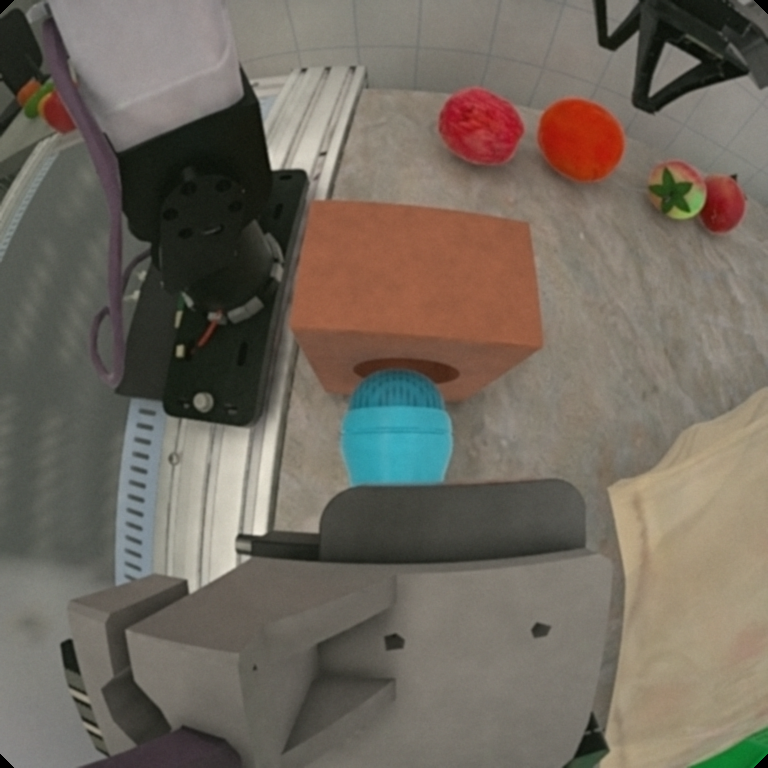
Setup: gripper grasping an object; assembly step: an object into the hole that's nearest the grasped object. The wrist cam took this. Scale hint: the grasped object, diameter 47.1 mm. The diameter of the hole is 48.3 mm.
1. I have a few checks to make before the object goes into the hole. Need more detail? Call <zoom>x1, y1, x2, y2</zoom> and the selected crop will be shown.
<zoom>240, 280, 510, 550</zoom>
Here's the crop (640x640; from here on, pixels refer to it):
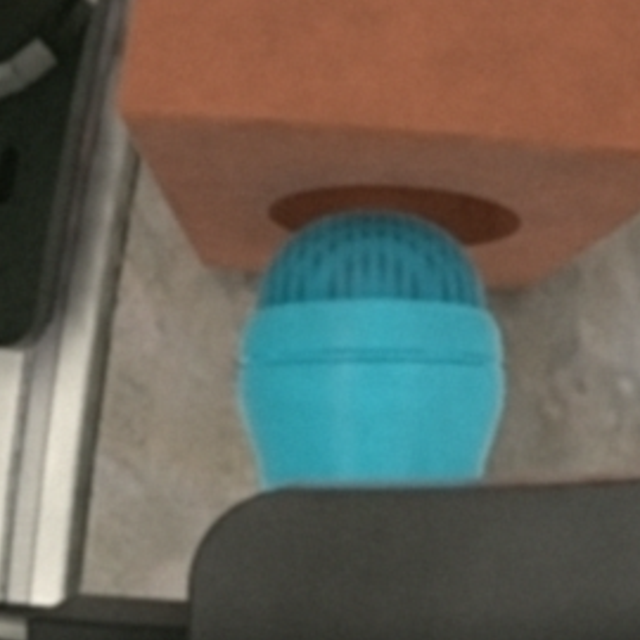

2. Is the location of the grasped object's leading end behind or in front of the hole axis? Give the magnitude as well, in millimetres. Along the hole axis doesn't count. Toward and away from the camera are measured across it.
in front, 4.2 mm

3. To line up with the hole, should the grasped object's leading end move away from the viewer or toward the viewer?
away

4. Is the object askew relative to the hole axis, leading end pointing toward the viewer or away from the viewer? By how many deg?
0°

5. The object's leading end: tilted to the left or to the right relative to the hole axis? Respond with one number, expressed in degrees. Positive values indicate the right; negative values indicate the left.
-3
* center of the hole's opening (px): (394, 221)
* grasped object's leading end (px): (370, 216)
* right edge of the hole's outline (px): (520, 228)
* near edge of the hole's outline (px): (397, 185)
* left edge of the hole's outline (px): (267, 215)
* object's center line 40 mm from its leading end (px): (371, 435)
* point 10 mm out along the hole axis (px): (391, 273)
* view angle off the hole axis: 76°
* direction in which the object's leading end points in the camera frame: [0.00, -0.98, 0.22]

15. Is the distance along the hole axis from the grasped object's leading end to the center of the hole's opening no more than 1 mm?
yes
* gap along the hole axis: 0.3 mm
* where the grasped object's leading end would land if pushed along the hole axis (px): (371, 215)
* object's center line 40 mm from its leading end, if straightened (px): (358, 434)
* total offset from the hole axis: 6.1 mm
